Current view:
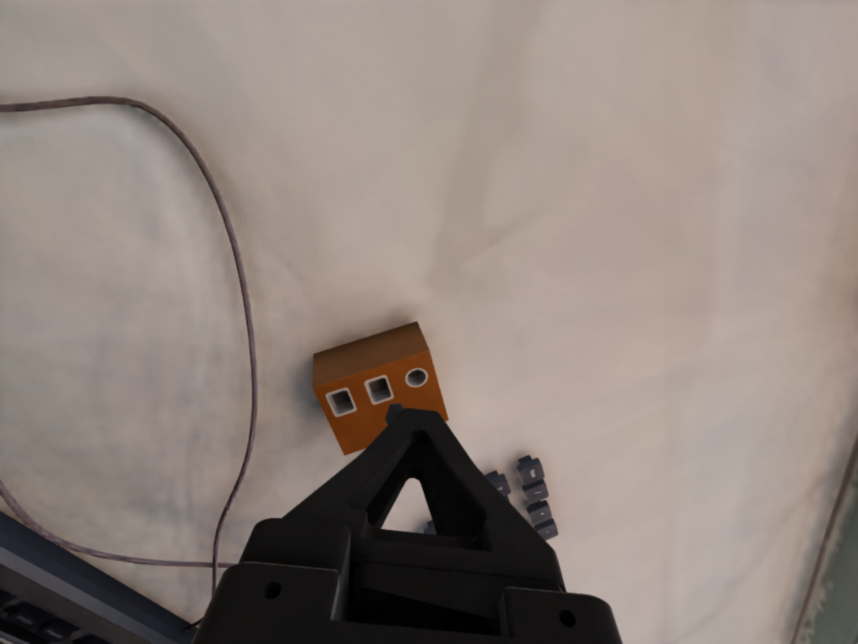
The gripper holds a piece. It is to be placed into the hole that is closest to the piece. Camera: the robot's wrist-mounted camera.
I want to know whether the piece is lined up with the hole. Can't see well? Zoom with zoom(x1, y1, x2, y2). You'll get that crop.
zoom(330, 320, 430, 420)
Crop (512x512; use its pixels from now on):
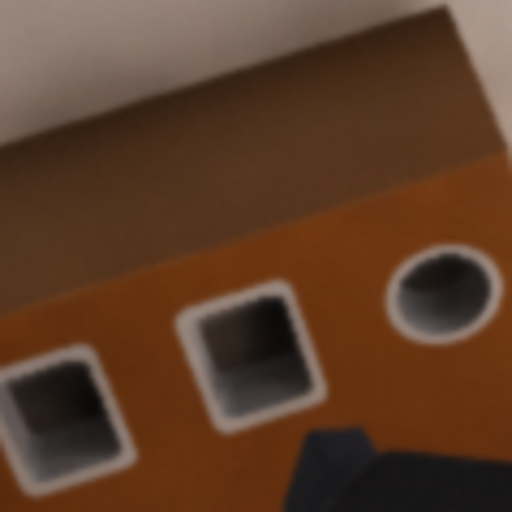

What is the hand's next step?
Tilt the piece's back end 13 degrees left and 6 degrees to the near side, pivoting on its leading end. Roll it 31 degrees counterclockwise, as seen from its back end. Shift the piece 4 mm left and 2 mm to the far side. Then guide it straight in.

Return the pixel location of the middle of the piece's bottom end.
[323, 471]

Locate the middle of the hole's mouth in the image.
[252, 357]

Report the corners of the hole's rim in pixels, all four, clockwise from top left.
[186, 322], [280, 291], [316, 392], [225, 422]

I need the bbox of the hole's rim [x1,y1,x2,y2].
[186, 291, 316, 422]

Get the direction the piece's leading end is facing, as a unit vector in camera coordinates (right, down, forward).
[-0.45, -0.48, 0.76]

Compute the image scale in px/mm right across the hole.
11.3

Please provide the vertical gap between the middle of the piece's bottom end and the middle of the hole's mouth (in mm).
20 mm

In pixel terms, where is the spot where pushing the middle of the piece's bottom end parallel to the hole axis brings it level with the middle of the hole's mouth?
[290, 326]

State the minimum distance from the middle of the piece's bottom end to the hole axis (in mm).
5 mm
